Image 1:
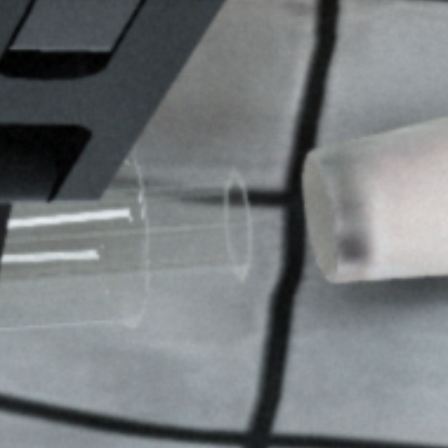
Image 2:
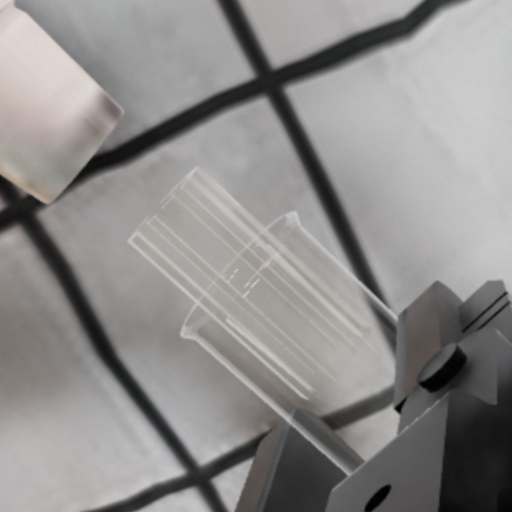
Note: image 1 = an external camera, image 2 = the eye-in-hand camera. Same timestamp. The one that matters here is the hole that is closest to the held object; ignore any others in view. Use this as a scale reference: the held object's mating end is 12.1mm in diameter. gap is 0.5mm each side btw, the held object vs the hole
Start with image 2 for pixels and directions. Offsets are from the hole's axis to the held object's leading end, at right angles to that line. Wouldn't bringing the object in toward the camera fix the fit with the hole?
No
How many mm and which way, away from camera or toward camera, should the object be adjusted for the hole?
4.0 mm away from the camera.
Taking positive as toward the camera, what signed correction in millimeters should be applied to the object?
-4.0 mm
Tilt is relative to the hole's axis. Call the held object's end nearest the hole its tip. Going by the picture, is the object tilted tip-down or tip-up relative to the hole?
tip-up
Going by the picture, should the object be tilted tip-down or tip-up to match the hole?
tip-down
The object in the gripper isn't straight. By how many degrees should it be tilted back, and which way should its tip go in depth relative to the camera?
4.0°, tip toward the camera
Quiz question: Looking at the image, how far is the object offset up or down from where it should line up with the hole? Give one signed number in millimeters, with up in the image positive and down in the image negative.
+1.6 mm
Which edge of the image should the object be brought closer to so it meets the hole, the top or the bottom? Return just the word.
bottom
